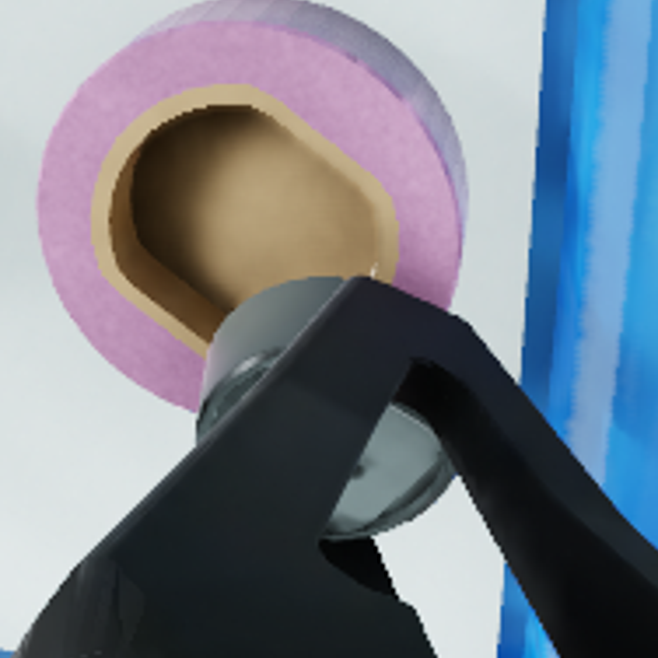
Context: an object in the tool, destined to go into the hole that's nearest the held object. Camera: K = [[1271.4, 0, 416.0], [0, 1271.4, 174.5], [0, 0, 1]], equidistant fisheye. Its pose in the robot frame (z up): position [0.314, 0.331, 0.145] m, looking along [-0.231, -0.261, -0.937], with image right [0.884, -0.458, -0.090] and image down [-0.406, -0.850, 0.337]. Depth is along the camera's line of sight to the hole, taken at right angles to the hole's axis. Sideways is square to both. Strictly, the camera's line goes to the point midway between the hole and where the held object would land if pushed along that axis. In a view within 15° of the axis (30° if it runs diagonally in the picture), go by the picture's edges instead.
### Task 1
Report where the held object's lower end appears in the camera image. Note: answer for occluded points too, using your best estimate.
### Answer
x=331, y=373
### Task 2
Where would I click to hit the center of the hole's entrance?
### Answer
x=240, y=237
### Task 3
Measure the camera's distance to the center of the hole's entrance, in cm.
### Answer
14.1 cm
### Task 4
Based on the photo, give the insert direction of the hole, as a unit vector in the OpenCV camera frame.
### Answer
[0.09, -0.34, 0.94]
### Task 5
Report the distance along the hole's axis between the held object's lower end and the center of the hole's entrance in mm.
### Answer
4 mm
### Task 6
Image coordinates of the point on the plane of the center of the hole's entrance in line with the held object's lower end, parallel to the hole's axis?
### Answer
x=337, y=356
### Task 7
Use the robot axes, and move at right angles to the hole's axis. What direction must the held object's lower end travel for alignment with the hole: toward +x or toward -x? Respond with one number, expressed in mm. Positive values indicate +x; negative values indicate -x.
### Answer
-3
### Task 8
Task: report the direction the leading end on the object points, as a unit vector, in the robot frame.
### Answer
[-0.02, 0.22, -0.98]
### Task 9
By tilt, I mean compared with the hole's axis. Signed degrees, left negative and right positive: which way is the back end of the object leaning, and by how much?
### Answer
+10.3°
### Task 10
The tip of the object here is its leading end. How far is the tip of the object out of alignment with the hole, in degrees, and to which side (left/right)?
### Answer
10.3 degrees, left
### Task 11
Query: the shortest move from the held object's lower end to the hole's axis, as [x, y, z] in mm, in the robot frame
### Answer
[-2.7, 17.5, 0.0]
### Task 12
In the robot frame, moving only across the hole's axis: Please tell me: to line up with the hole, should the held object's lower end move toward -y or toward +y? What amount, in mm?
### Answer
17 mm +y
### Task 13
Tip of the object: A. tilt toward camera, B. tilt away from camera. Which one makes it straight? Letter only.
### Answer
B
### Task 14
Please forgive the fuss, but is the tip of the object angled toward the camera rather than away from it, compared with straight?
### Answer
Yes
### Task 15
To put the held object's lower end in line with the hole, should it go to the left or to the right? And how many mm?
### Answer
15 mm left
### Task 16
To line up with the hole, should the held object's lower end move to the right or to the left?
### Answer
Left
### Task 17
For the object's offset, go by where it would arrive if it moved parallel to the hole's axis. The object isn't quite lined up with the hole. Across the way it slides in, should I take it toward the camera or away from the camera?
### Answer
toward
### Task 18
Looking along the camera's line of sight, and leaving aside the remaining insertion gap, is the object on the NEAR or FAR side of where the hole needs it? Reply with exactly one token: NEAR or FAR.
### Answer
FAR
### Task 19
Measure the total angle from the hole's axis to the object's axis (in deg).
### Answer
12.5
